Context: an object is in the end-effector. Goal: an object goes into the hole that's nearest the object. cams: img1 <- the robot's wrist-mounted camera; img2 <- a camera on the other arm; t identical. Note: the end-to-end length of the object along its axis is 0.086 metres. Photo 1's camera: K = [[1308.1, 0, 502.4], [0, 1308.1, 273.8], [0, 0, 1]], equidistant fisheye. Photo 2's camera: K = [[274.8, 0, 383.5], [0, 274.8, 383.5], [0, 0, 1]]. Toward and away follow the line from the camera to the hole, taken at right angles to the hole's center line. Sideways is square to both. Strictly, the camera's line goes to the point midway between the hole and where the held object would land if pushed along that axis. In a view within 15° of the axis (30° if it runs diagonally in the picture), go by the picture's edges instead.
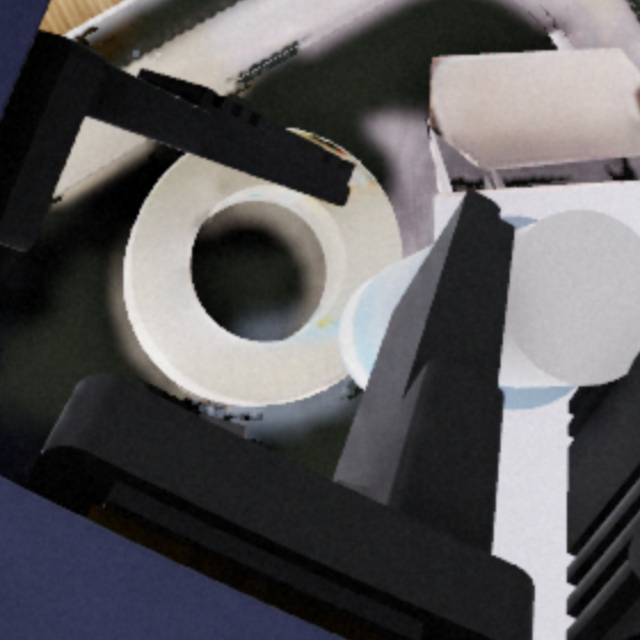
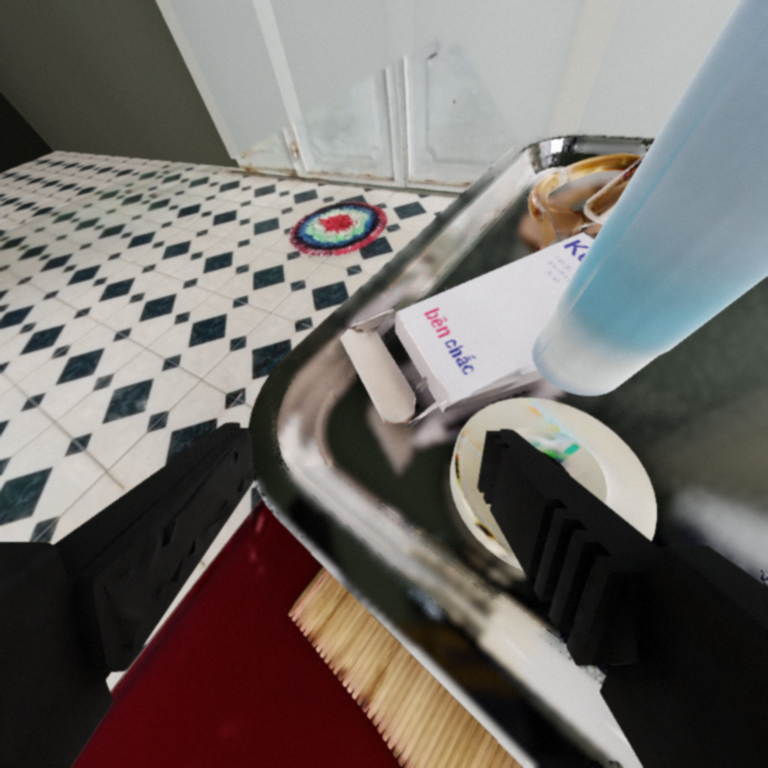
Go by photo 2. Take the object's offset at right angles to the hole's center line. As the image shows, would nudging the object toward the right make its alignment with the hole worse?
No
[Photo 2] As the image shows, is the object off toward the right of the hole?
No
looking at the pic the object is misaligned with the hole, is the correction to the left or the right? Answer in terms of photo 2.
to the right
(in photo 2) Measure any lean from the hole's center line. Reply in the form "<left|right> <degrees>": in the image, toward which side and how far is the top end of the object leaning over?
right 4
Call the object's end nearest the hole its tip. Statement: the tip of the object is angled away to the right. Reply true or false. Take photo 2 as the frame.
false
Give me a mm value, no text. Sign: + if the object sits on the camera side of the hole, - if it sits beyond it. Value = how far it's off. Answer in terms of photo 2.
-19.4
